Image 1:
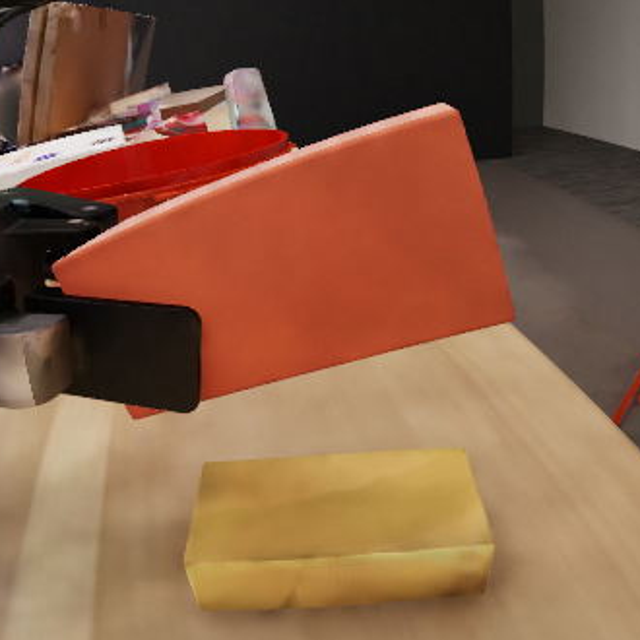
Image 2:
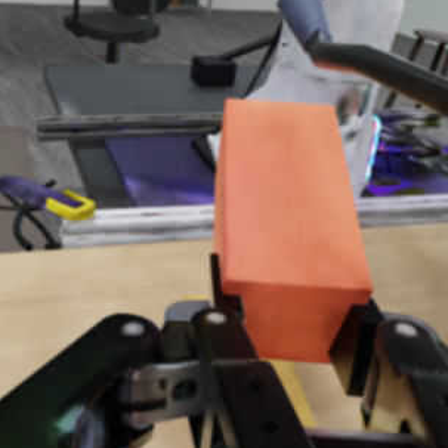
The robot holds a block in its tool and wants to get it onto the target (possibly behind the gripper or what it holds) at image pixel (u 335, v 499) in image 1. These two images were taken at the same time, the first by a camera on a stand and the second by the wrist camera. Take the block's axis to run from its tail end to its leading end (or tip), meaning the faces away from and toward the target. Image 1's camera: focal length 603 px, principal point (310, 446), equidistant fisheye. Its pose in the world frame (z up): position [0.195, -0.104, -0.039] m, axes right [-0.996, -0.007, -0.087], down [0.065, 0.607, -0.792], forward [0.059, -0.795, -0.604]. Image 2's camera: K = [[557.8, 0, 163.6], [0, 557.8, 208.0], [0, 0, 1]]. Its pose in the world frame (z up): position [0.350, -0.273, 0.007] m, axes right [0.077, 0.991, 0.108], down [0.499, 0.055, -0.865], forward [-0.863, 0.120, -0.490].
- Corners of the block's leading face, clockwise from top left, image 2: (215, 176), (311, 183), (338, 367), (209, 356)

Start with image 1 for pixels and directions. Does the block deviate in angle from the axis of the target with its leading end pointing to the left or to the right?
Right
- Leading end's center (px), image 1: (319, 336)
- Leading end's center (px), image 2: (267, 258)

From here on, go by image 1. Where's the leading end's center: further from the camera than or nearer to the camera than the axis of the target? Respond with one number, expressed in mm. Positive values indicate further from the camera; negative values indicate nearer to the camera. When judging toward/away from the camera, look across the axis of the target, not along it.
0.0
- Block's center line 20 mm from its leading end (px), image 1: (283, 247)
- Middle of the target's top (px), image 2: (243, 356)
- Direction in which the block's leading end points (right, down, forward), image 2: [-0.02, 0.70, 0.72]
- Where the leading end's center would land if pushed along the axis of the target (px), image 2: (243, 357)
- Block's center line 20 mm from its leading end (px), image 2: (277, 217)

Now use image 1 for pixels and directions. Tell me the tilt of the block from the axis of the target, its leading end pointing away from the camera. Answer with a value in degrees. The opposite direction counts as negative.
-7

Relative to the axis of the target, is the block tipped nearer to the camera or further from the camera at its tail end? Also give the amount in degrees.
Further, 7°
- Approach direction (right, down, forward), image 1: [0.09, 0.79, 0.60]
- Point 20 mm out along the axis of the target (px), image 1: (330, 435)
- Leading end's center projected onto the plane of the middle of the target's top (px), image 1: (333, 499)
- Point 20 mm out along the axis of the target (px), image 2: (253, 315)
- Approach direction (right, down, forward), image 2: [-0.11, 0.86, 0.49]
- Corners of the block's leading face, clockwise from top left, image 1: (190, 349), (493, 261), (517, 323), (131, 426)

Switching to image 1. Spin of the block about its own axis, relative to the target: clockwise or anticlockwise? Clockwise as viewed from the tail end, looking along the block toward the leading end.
Clockwise

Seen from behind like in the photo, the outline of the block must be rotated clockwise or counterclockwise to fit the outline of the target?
counterclockwise

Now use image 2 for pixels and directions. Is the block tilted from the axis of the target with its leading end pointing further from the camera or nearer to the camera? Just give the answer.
Further
